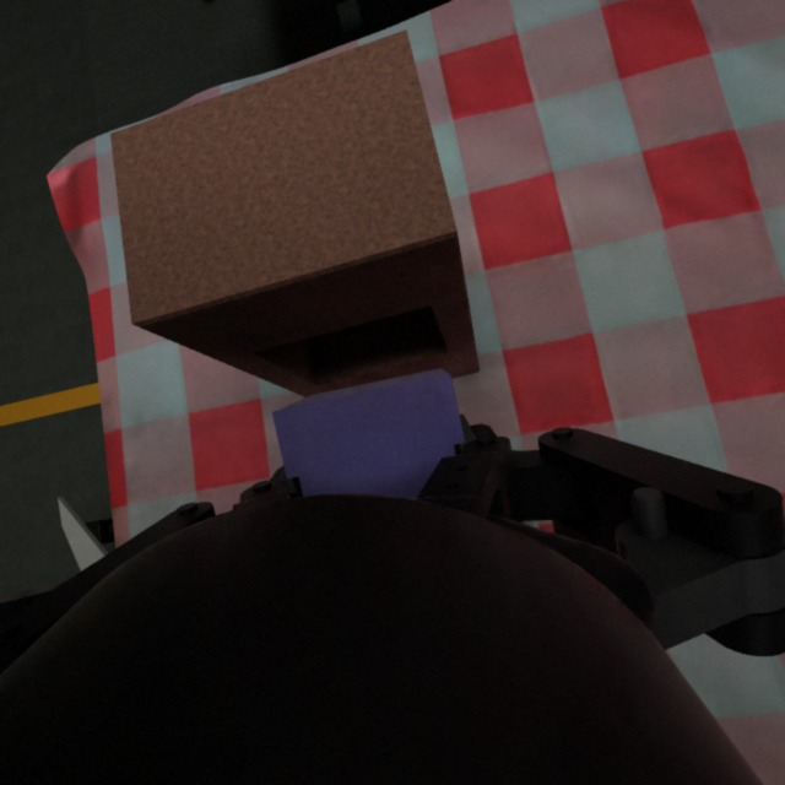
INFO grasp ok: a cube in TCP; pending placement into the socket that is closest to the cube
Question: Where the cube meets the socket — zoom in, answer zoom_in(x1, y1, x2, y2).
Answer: zoom_in(110, 170, 540, 600)
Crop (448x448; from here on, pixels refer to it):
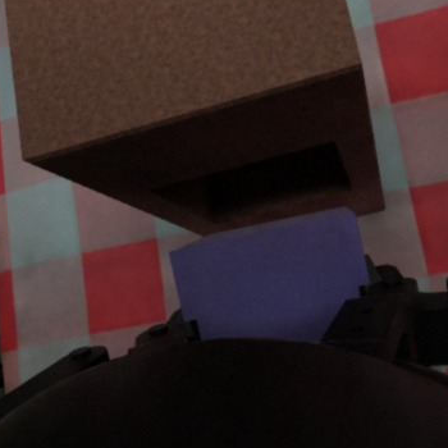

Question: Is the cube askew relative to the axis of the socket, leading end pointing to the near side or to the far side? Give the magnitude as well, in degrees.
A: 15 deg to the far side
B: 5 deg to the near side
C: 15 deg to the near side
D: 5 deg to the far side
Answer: C

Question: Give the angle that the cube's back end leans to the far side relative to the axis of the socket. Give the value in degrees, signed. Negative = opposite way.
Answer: 15

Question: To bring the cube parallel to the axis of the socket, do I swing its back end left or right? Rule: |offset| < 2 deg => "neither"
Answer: neither

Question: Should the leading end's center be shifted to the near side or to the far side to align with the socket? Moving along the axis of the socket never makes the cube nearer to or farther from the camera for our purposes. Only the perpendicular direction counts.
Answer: Far side

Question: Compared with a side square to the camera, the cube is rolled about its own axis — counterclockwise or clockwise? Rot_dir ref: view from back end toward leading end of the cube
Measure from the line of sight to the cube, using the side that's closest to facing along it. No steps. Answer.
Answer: Counterclockwise
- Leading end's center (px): (269, 224)
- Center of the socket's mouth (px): (264, 190)
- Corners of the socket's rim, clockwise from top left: (147, 190), (334, 140), (353, 189), (214, 224)
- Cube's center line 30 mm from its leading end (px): (290, 318)
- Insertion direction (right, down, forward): [-0.20, -0.96, 0.20]
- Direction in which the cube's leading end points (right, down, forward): [-0.21, -0.98, -0.06]
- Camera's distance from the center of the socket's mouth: 17.7 cm
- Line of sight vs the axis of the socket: 74 deg

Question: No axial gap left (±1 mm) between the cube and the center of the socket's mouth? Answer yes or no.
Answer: No
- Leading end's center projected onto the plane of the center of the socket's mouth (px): (262, 186)
